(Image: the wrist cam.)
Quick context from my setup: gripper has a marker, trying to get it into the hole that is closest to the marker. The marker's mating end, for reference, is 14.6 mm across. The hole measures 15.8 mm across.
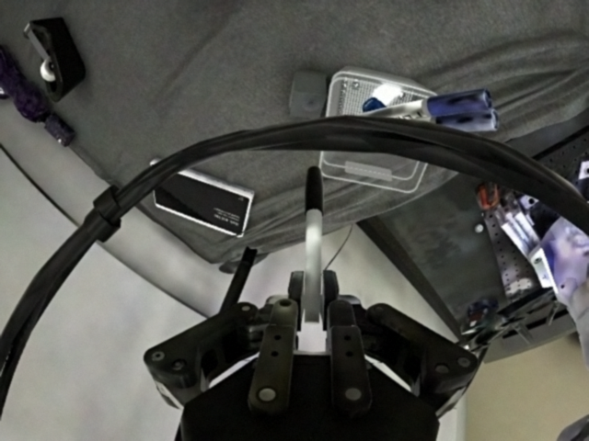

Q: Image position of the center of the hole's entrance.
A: (310, 105)
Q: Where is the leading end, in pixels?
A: (314, 171)
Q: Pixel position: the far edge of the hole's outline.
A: (310, 110)
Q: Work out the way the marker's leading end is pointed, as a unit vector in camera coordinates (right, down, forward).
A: [0.06, -0.77, 0.64]
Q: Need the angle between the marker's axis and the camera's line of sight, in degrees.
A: 39
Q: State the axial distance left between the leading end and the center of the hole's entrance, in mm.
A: 80.6
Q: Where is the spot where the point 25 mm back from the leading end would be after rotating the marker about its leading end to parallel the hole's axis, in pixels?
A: (314, 196)
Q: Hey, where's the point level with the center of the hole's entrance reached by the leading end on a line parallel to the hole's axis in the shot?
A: (313, 107)
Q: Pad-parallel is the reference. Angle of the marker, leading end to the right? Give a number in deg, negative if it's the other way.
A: 0
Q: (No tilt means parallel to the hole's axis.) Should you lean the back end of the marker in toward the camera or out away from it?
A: away
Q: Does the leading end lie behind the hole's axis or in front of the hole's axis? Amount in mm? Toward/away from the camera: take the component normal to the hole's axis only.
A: 2.3 mm behind
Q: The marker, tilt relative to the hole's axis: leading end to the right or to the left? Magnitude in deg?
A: 1 degree right
